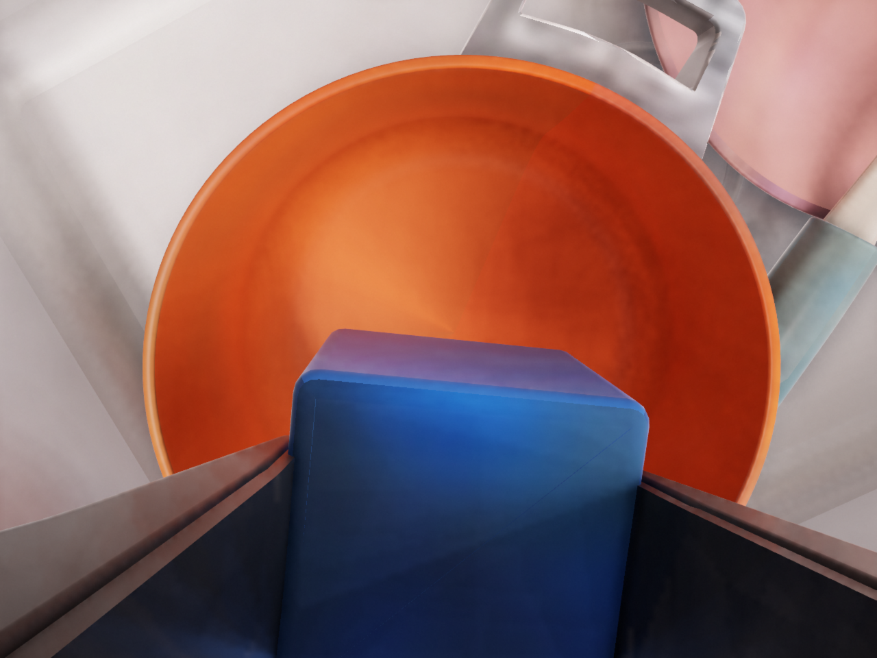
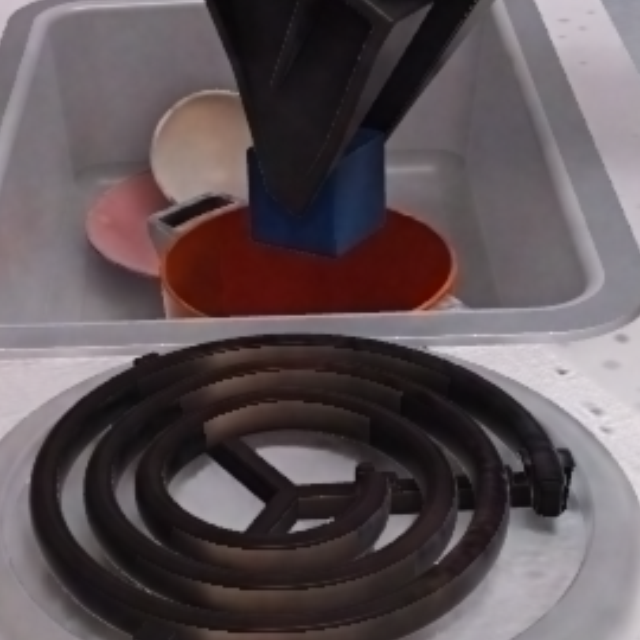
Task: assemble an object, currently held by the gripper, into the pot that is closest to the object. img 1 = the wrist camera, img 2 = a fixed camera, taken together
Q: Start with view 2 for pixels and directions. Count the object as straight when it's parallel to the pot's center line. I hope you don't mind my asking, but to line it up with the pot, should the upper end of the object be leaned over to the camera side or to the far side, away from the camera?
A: Camera side
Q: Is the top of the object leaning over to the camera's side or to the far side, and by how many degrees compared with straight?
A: To the far side, 4 degrees.
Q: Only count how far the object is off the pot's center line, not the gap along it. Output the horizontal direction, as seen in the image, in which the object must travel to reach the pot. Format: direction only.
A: left
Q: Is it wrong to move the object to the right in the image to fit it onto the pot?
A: Yes
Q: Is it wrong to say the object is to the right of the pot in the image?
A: No
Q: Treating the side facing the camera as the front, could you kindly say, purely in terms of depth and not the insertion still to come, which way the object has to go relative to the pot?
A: Toward the back
